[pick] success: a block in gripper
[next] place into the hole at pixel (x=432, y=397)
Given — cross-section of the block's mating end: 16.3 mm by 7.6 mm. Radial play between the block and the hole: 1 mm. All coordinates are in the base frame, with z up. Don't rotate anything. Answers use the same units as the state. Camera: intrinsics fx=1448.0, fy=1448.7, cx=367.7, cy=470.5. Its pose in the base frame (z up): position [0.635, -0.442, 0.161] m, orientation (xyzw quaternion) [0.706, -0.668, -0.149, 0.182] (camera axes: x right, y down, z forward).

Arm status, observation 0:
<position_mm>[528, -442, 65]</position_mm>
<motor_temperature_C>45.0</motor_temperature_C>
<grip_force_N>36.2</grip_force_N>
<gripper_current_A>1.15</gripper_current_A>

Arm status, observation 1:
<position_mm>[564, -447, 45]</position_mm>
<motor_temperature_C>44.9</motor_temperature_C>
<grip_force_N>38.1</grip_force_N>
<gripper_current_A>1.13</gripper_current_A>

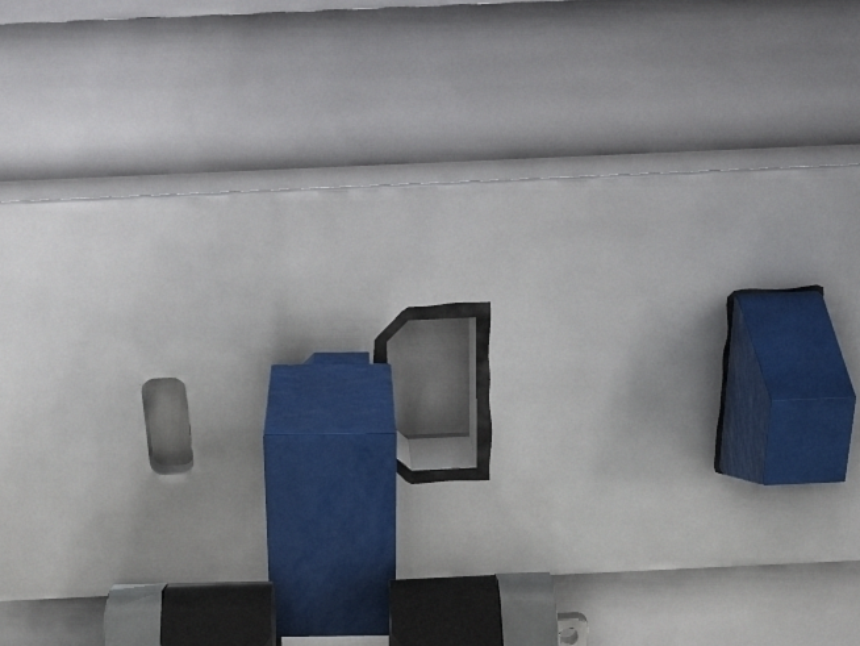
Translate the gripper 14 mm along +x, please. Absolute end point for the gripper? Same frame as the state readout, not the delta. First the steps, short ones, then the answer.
Now at [564, -447, 45]
Move by [14, 0, 0]
x: 564 + 14 = 578
y: -447 + 0 = -447
z: 45 + 0 = 45
Answer: [578, -447, 45]
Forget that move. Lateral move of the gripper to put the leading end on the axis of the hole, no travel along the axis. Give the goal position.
[564, -458, 45]
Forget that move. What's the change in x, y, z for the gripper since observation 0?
[36, -5, -20]
